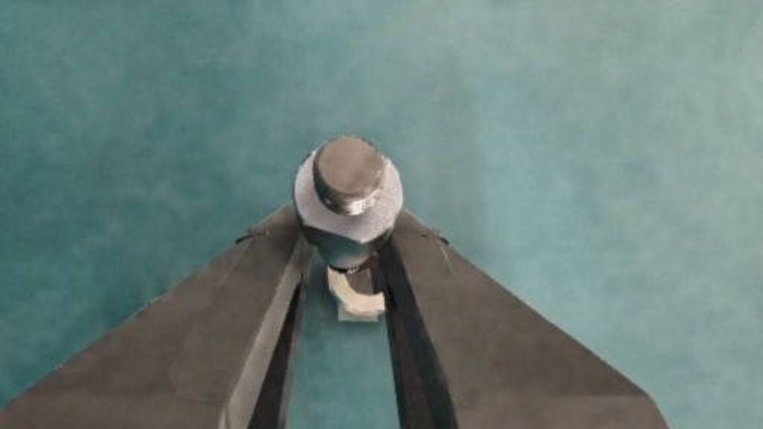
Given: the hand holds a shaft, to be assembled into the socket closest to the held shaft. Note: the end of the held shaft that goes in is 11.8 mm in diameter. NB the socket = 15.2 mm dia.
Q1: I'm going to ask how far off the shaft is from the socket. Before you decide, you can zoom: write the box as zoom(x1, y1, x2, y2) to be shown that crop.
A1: zoom(220, 160, 400, 340)
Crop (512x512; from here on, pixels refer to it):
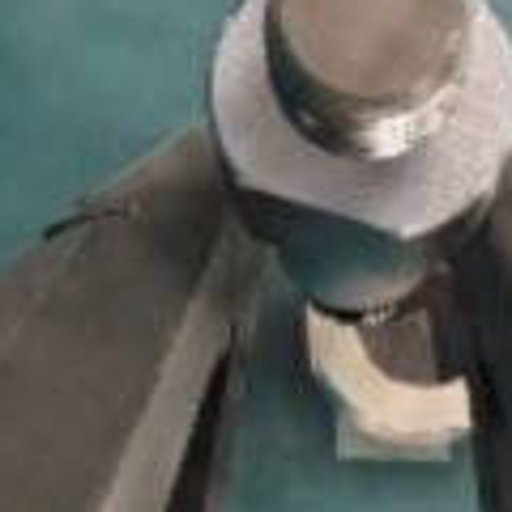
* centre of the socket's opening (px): (426,315)
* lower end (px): (355,273)
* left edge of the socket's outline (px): (353,313)
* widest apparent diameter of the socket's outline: 145 px
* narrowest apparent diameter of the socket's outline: 140 px
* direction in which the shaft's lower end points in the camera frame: [-0.08, 0.29, 0.95]
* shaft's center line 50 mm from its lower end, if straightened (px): (369,88)
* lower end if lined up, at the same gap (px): (431,297)
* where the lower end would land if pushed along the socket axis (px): (354,292)

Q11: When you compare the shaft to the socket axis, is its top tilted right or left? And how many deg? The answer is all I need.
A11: 0°

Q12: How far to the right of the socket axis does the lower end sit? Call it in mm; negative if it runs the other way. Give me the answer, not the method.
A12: -8

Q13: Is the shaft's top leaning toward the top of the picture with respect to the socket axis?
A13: no

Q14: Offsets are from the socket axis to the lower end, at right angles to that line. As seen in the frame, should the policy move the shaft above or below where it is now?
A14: Below
